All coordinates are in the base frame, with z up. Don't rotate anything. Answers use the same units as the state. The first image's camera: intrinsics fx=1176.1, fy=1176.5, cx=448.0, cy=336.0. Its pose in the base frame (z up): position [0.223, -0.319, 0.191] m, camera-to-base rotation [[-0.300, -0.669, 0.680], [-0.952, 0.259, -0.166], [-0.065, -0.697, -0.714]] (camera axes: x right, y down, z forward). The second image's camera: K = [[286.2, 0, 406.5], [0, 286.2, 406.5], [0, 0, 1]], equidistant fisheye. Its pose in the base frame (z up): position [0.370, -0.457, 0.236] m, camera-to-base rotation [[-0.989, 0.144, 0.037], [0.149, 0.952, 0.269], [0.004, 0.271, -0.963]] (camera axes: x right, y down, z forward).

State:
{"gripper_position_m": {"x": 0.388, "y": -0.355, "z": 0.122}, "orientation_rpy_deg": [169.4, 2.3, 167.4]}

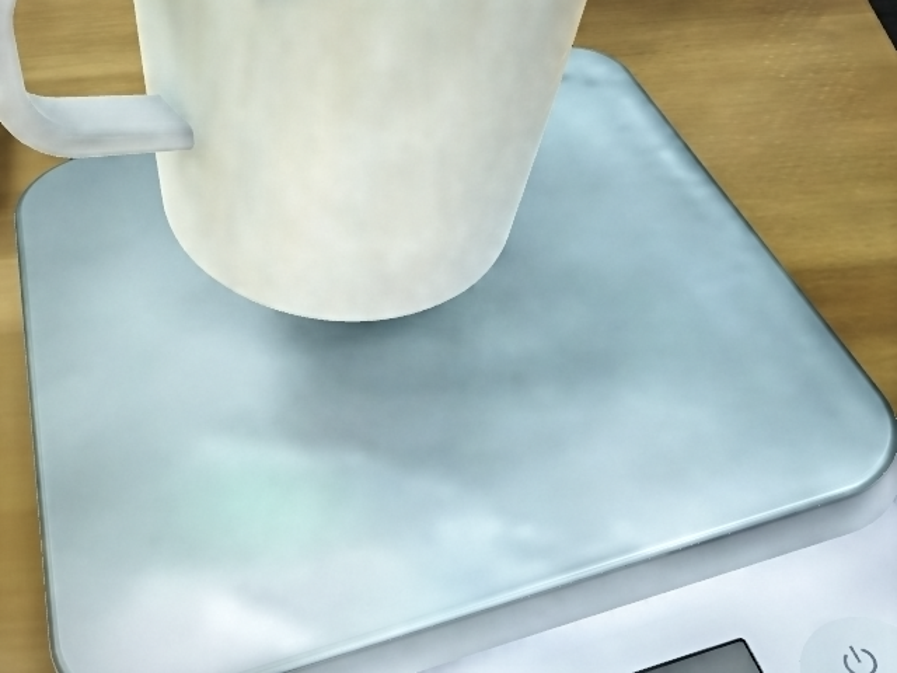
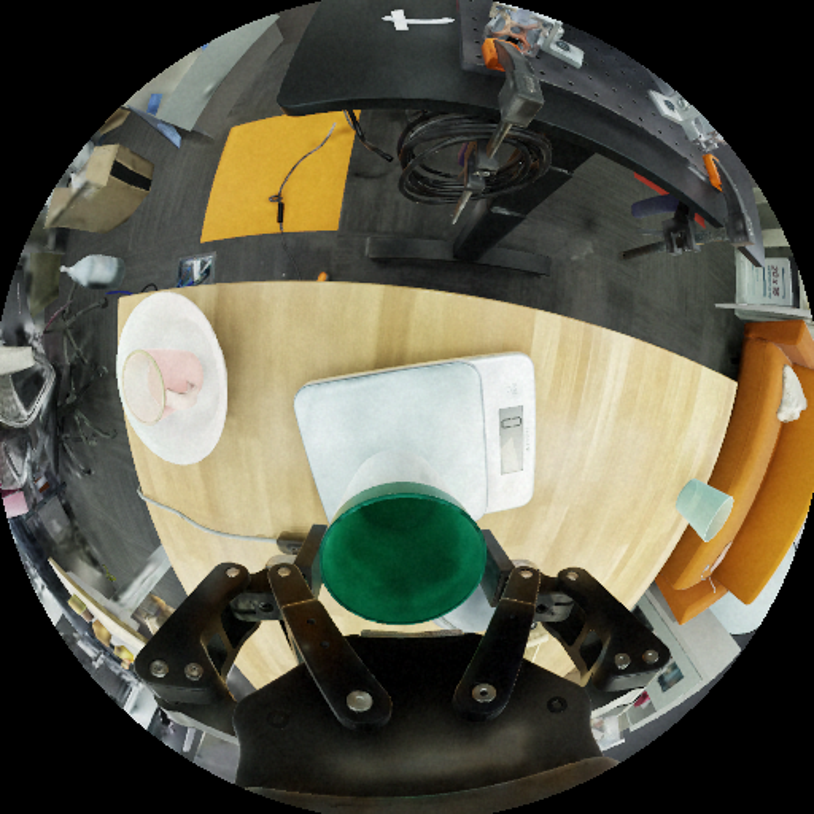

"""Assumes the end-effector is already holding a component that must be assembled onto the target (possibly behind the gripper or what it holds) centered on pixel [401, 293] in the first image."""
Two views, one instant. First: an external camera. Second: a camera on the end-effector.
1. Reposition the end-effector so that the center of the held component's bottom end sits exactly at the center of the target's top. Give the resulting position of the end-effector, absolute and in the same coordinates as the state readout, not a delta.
{"x": 0.387, "y": -0.364, "z": 0.096}
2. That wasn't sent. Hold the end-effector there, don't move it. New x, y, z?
{"x": 0.388, "y": -0.355, "z": 0.122}
